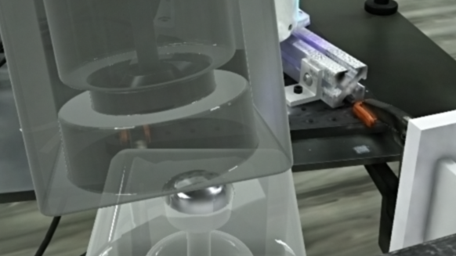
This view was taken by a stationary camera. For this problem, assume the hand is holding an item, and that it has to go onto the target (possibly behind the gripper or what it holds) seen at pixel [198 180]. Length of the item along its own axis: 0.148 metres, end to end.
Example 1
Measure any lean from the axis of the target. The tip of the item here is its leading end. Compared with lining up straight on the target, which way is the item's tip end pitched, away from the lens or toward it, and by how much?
Toward the lens, 12°

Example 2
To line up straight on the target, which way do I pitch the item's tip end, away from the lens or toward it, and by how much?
Away from the lens, 12°

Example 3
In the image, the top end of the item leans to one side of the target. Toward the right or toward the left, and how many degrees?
Toward the left, 7°

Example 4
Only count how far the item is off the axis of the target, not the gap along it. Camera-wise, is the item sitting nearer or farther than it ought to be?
nearer

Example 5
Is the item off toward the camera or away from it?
toward

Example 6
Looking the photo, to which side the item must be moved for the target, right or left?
Right

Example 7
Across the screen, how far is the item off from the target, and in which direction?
7 mm to the left
